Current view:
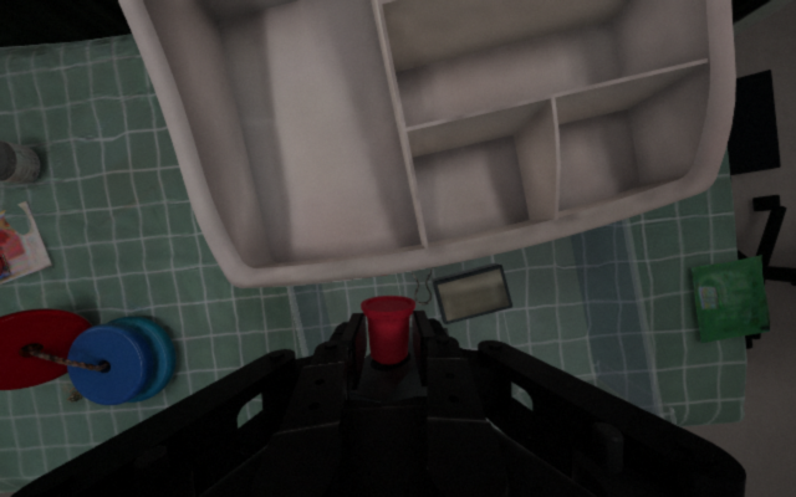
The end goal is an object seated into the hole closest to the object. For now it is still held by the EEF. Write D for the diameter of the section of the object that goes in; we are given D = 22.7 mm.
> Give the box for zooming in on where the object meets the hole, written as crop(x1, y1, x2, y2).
crop(310, 290, 450, 430)
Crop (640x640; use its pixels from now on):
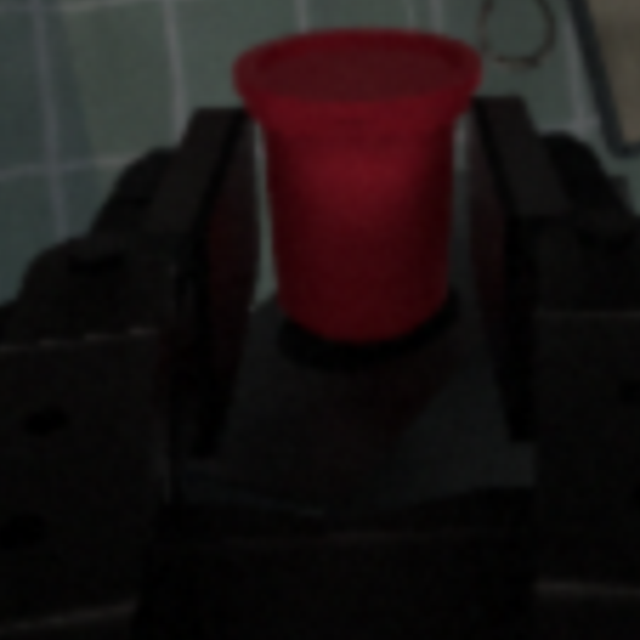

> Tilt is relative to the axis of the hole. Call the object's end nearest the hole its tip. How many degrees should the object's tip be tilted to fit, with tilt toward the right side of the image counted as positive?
9°

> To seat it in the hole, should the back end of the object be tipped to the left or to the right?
left

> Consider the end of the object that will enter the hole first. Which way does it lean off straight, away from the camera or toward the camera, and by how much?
Away from the camera, 3°

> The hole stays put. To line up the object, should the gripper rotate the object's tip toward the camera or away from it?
Rotate the tip 3° toward the camera.

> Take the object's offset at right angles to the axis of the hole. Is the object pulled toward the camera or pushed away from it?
pulled

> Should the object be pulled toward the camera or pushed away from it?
pushed

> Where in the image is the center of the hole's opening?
x=368, y=318

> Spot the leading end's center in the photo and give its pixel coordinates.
x=362, y=304

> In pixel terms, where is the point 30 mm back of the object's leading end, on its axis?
x=358, y=63

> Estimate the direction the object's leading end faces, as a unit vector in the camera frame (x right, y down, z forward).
[0.01, 1.00, 0.08]

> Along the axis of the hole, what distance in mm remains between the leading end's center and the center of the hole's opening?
5.2 mm

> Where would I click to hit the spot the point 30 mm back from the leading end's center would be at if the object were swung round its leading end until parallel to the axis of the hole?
x=317, y=64

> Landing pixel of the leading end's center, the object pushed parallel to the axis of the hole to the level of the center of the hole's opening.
x=370, y=345
